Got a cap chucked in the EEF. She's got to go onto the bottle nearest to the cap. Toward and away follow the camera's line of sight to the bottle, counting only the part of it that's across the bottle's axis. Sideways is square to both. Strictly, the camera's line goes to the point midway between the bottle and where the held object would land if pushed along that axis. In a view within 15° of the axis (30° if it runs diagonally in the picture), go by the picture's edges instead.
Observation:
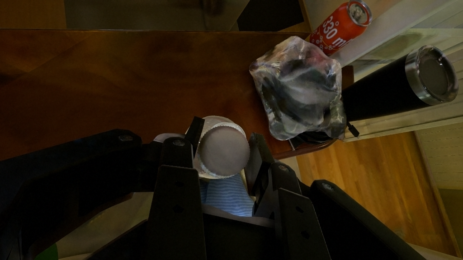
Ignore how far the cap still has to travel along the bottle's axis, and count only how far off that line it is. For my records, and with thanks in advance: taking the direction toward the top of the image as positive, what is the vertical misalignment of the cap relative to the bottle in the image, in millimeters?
-7.1 mm
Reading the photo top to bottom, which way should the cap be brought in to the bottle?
Toward the top
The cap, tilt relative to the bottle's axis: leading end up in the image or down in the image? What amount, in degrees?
down, 7°
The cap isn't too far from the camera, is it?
No, it isn't.
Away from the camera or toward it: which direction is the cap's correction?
Away from the camera.
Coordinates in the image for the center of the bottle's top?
(230, 138)
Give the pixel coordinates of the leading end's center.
(221, 154)
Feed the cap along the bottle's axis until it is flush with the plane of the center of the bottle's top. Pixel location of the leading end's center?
(215, 156)
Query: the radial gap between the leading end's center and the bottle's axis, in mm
17.6 mm
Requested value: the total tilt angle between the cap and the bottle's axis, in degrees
8°
